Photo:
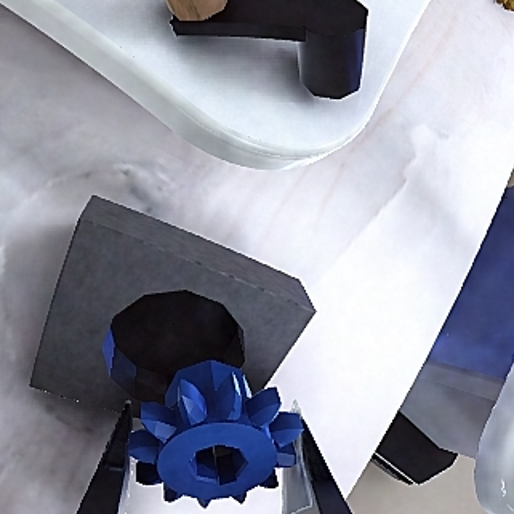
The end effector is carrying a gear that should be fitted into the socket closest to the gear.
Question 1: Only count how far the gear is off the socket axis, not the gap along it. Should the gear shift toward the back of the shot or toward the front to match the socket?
Toward the front
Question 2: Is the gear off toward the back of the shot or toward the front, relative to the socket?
Toward the back
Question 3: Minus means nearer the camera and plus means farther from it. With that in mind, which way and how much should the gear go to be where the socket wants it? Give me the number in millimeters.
-12.1 mm
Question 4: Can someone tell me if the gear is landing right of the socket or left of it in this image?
It's landing right of it.
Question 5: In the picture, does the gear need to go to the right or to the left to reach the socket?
It needs to go to the left.
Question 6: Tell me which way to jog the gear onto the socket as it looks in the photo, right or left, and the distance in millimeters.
Left, 9.9 millimeters
